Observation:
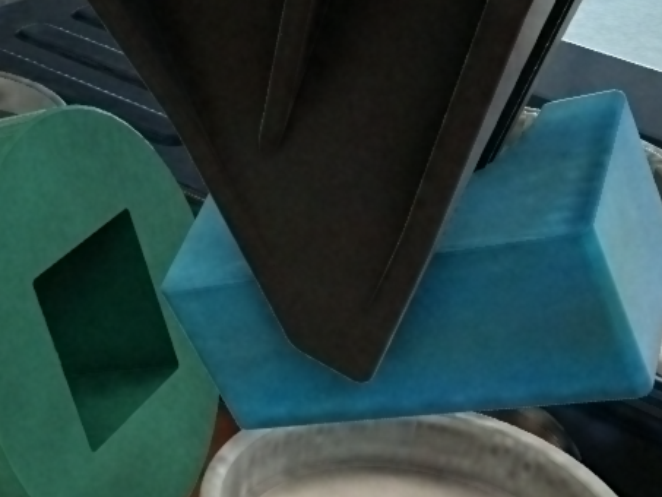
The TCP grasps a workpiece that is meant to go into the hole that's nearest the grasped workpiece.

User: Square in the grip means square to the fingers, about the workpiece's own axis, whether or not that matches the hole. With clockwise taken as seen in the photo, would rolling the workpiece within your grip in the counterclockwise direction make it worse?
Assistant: Yes
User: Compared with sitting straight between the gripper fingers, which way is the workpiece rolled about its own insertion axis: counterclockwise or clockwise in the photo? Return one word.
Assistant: counterclockwise
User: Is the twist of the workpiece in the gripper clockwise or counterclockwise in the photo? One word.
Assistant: counterclockwise
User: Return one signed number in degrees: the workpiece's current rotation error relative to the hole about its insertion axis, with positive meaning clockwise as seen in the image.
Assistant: -17
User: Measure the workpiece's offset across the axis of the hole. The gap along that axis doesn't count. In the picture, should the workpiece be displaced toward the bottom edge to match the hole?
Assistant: Yes
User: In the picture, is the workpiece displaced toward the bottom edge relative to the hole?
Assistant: No
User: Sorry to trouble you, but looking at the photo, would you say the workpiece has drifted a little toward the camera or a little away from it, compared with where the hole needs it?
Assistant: away
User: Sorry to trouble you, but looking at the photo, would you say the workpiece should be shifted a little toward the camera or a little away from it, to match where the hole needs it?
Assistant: toward
